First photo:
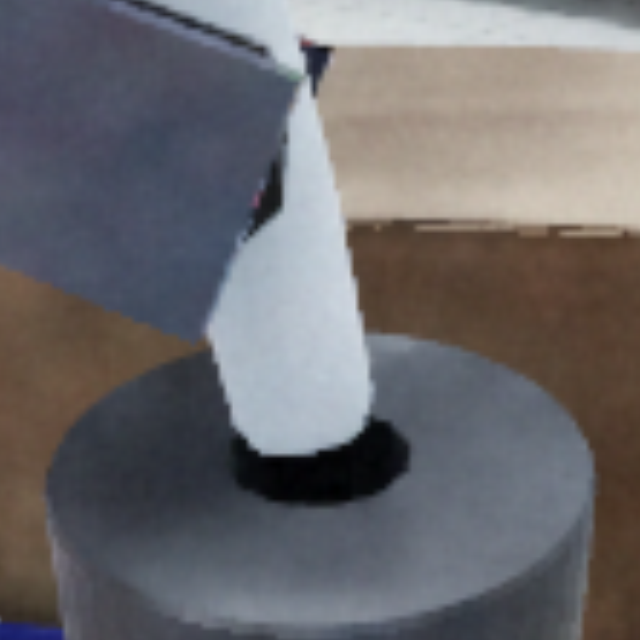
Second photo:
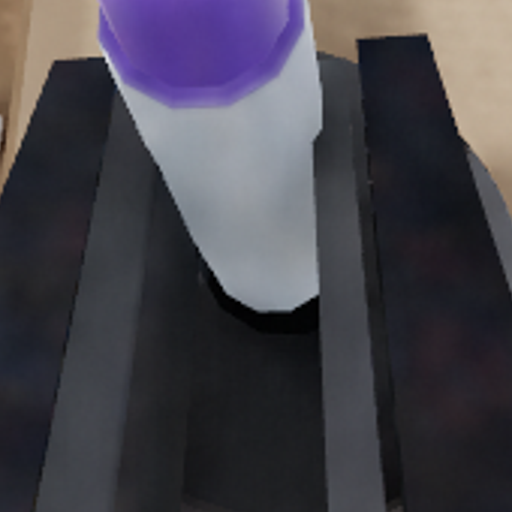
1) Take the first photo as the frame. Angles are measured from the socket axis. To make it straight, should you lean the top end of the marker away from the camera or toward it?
toward
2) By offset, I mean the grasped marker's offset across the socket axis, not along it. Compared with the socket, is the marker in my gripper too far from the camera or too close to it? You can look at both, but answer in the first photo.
It's too far from the camera.
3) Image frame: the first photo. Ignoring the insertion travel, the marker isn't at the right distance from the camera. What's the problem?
It's too far from the camera.
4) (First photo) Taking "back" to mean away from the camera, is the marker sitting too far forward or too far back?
too far back
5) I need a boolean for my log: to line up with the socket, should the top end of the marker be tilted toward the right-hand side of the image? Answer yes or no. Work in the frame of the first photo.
yes
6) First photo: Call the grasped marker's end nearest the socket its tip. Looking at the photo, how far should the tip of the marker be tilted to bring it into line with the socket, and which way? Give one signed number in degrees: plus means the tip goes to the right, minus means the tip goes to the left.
-9°
